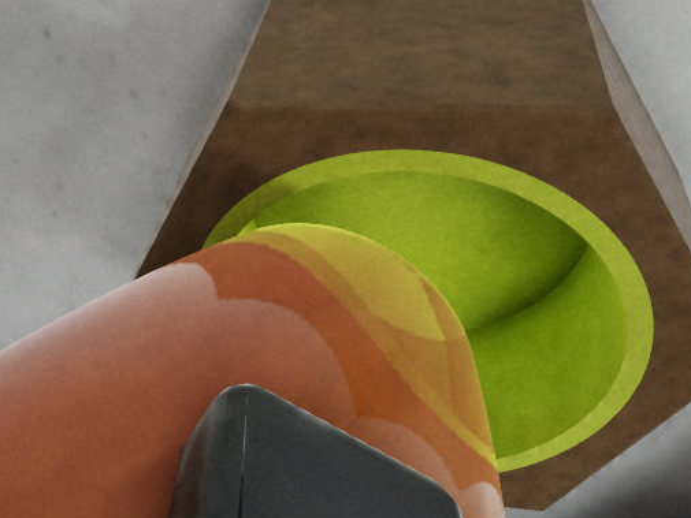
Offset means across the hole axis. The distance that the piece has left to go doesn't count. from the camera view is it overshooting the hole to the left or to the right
to the left
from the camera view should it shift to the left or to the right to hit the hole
to the right
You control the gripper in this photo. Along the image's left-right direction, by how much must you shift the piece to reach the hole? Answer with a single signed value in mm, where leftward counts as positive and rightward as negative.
-13.7 mm
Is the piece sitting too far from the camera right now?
No
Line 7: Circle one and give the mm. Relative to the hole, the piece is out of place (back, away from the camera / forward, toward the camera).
Forward, toward the camera, 3.4 mm
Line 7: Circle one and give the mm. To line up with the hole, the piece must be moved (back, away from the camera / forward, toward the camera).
Back, away from the camera, 3.4 mm
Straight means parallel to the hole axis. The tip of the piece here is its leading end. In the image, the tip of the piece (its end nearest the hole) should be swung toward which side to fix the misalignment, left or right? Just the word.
left
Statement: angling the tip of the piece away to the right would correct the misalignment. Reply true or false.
false
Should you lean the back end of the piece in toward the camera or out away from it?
away
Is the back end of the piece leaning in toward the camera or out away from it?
toward
